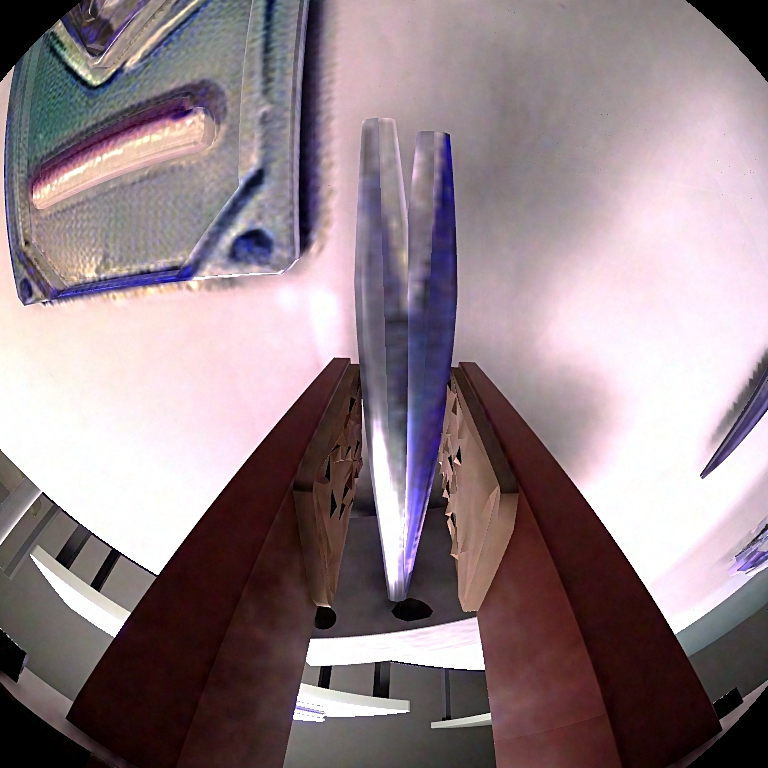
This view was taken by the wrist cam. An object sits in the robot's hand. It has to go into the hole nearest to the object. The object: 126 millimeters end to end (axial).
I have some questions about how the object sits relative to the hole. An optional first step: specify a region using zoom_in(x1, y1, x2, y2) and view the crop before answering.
zoom_in(340, 540, 460, 660)
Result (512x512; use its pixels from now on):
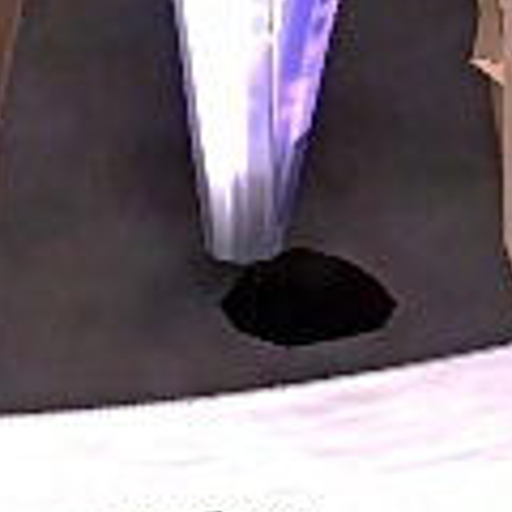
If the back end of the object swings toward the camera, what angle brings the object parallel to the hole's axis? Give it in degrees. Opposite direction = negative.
4
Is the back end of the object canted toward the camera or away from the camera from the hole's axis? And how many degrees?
away, 4°
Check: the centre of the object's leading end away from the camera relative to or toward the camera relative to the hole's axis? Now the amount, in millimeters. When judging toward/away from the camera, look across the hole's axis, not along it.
away, 3.9 mm
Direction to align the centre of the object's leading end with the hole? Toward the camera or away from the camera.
toward
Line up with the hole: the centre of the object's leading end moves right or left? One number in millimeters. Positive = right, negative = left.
5.0
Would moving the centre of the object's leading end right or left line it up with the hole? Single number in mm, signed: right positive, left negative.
5.0
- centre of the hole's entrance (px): (306, 295)
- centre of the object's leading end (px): (244, 247)
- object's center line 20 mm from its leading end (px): (249, 109)
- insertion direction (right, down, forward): [0.01, 0.88, 0.48]
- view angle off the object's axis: 30°
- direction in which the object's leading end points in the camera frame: [0.01, 0.91, 0.41]
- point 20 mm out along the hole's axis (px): (321, 181)
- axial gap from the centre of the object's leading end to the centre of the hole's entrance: 0.1 mm
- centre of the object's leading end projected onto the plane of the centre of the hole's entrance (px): (244, 248)
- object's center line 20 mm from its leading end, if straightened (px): (249, 127)
